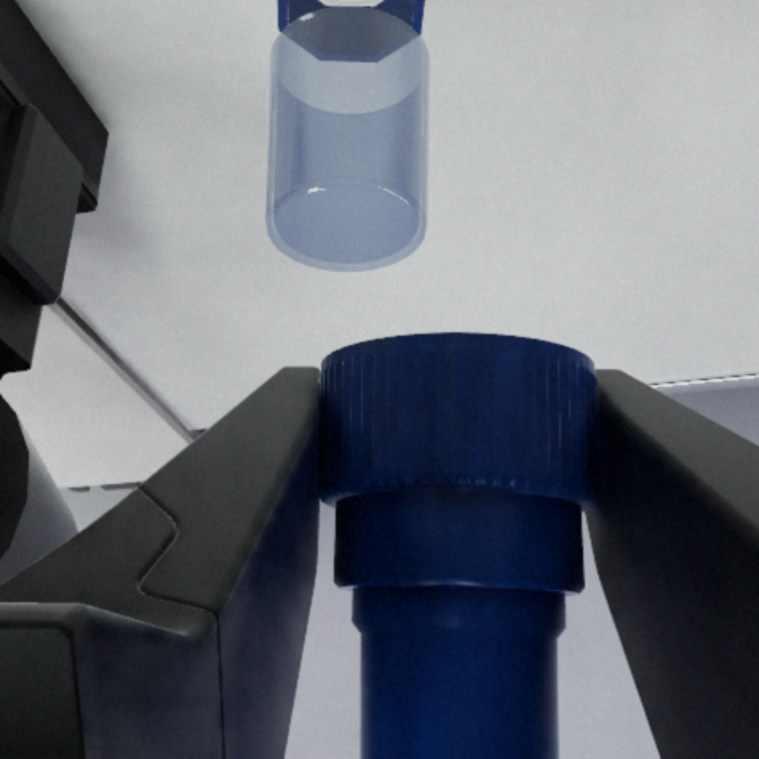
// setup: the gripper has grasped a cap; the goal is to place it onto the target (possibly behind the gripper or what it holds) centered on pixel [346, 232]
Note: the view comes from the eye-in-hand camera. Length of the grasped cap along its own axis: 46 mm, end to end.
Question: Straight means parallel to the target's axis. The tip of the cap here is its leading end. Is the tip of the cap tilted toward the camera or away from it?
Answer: toward
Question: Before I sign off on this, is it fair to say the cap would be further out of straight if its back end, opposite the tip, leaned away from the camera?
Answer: Yes
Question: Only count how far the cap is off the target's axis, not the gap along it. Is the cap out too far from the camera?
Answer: No
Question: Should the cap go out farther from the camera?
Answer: Yes
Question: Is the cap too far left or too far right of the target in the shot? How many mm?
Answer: Right, 12.3 mm
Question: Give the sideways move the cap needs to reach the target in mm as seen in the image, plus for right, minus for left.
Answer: -12.3 mm
